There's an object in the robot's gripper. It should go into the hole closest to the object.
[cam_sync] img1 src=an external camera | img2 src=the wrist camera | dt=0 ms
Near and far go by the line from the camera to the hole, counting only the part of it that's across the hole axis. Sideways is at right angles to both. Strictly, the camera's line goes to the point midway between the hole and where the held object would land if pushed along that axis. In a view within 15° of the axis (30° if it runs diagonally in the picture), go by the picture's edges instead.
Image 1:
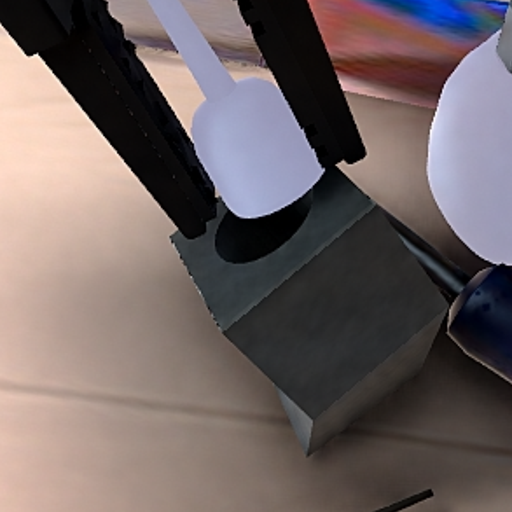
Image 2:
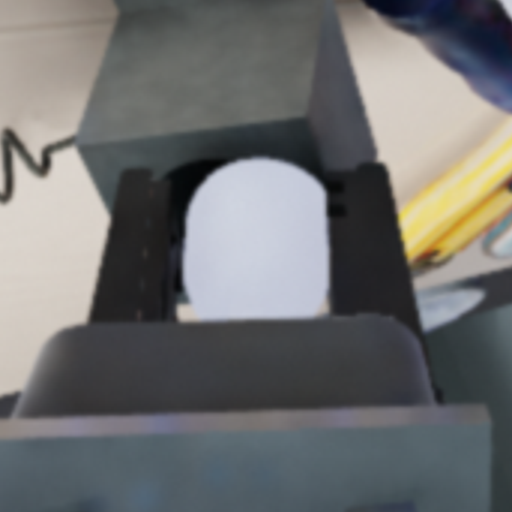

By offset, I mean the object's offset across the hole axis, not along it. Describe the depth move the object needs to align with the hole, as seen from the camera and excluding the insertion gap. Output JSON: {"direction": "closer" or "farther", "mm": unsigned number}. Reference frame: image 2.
{"direction": "farther", "mm": 3.3}
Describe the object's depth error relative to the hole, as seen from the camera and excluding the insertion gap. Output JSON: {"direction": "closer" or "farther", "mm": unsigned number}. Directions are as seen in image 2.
{"direction": "closer", "mm": 3.3}
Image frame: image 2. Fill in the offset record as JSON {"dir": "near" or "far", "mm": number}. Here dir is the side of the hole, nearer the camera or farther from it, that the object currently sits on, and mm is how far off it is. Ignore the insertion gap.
{"dir": "near", "mm": 3.3}
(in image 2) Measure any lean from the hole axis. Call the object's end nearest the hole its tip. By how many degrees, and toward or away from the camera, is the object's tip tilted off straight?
9 degrees, away from the camera.
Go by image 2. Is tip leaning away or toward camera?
away
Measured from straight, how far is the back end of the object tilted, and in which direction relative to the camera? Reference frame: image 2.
9°, toward the camera
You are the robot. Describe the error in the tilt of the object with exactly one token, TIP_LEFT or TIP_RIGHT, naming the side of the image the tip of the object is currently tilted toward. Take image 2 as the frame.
TIP_LEFT
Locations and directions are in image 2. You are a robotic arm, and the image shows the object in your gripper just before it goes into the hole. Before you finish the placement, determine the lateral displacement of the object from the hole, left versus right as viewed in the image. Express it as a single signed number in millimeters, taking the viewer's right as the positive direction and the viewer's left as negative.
+4.7 mm
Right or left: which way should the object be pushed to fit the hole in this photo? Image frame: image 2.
It should be pushed to the left.
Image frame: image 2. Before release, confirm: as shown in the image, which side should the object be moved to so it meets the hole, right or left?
Left
